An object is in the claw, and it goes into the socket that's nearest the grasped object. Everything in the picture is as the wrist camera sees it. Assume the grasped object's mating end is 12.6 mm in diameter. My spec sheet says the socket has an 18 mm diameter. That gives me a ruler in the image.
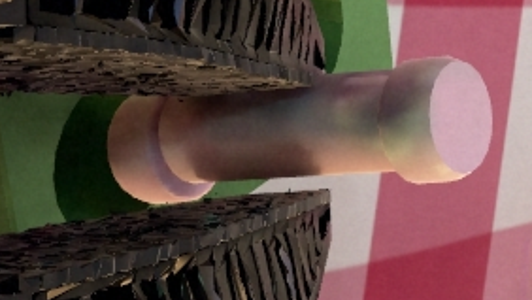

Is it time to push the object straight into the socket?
Not yet. Tilt the object's rear end 12 degrees down in the image and 6 degrees farther from the camera, pivoting on its leading end. Then slide it straight in.
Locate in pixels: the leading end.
[145, 145]
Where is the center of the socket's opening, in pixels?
[114, 155]
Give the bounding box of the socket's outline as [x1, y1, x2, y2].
[53, 71, 171, 238]
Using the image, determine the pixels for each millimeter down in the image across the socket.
9.5
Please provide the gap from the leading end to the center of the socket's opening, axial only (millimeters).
4 mm
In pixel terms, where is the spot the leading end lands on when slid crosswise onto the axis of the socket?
[142, 160]
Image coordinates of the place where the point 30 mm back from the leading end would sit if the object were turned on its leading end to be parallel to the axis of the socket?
[391, 188]
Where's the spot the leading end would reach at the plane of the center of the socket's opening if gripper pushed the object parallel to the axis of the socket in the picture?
[117, 140]
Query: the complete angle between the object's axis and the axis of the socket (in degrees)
13 degrees
